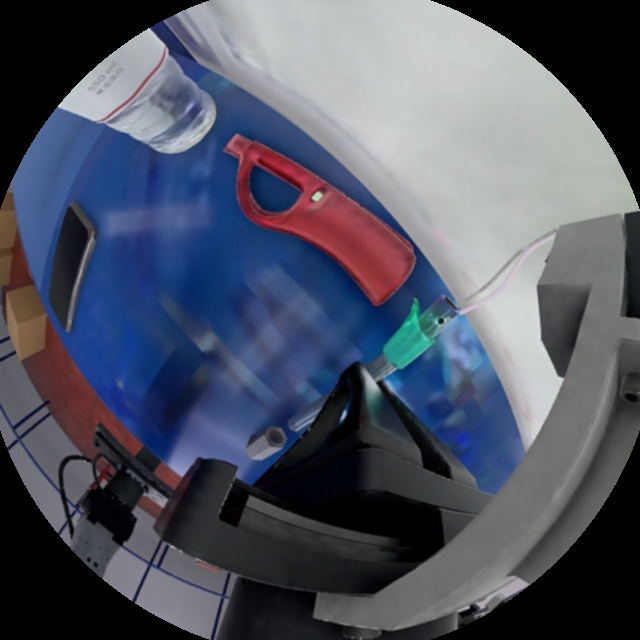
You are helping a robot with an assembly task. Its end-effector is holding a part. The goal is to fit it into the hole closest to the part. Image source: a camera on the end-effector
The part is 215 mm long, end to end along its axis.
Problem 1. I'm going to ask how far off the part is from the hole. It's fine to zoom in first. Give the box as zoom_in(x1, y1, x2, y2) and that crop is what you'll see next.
zoom_in(240, 390, 340, 490)
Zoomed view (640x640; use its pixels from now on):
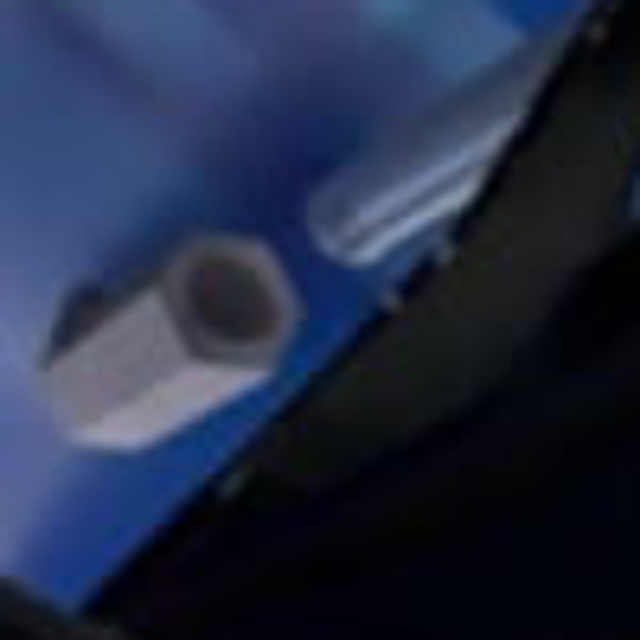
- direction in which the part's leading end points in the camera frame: [-0.55, 0.63, 0.55]
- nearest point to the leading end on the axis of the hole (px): (311, 244)
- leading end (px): (339, 228)
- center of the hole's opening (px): (231, 301)

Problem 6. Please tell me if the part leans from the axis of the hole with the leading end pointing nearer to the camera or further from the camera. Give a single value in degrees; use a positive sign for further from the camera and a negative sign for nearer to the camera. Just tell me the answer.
2

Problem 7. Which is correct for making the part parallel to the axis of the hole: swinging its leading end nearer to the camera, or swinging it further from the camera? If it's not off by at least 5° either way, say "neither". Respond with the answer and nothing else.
neither
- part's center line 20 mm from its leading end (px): (430, 169)
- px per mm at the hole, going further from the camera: 6.8

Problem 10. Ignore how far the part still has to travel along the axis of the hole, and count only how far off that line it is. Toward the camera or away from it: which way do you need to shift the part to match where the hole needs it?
Toward
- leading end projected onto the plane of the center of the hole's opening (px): (257, 285)
